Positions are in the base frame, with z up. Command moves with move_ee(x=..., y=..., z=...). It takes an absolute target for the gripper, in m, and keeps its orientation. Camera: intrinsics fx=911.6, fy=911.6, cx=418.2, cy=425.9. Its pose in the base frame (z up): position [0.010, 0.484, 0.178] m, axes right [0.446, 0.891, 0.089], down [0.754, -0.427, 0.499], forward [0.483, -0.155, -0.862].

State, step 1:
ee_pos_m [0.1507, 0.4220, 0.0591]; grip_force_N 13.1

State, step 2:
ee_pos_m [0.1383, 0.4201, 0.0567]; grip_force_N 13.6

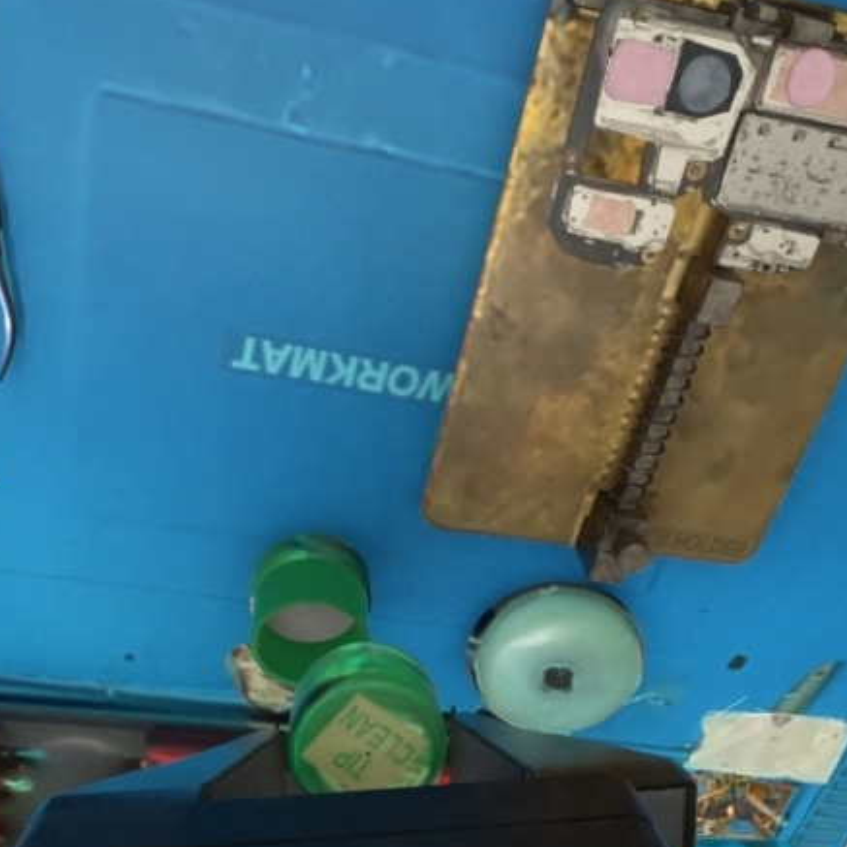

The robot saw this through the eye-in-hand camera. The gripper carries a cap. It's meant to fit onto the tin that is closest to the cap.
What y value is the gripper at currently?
0.4201
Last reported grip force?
13.6 N
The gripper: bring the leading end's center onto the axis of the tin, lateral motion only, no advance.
move_ee(x=0.1334, y=0.4098, z=0.0567)
